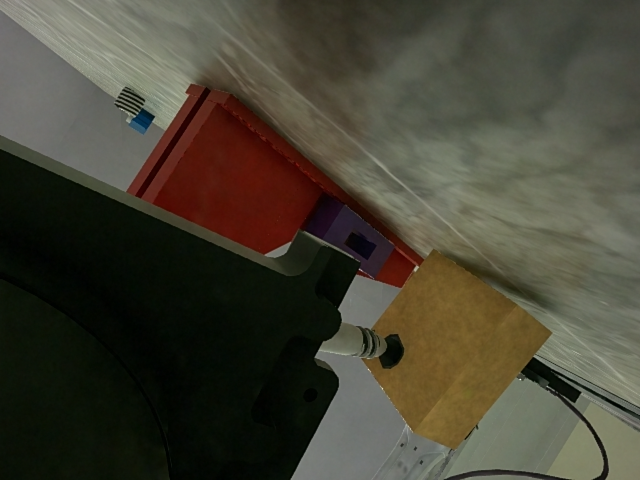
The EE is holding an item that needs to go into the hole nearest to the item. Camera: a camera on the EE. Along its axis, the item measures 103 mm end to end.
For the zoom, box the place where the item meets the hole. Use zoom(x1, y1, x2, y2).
zoom(310, 290, 420, 400)
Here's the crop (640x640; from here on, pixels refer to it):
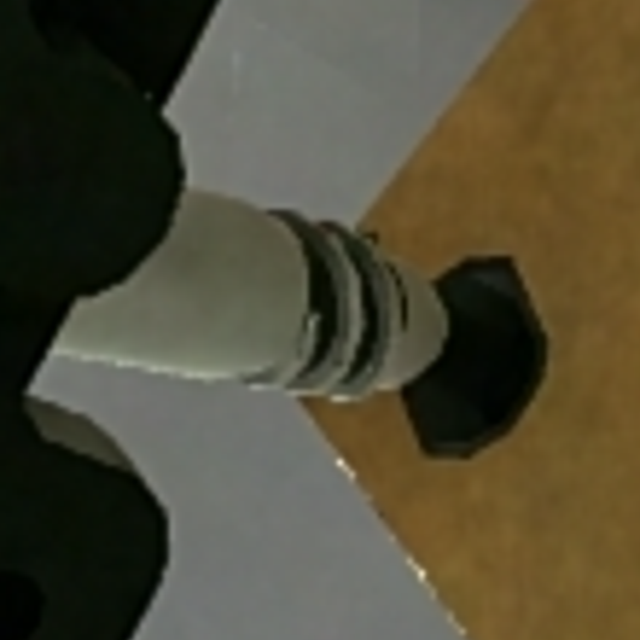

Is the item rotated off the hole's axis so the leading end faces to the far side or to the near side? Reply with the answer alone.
Far side

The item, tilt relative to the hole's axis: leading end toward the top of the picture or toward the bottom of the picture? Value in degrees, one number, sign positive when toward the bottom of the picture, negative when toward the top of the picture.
-11

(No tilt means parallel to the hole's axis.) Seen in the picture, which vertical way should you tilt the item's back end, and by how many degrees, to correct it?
Up, 11°

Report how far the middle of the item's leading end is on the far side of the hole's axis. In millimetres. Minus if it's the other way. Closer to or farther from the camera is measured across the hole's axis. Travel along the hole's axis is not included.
0.2

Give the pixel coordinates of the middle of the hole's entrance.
(467, 355)

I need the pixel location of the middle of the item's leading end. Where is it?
(417, 328)

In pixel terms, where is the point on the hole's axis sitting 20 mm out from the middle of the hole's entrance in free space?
(311, 270)

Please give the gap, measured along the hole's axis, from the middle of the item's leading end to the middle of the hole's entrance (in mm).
6.5

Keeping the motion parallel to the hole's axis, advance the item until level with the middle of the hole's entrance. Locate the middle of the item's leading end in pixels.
(466, 355)

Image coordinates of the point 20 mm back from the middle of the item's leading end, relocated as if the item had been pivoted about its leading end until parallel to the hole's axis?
(256, 240)
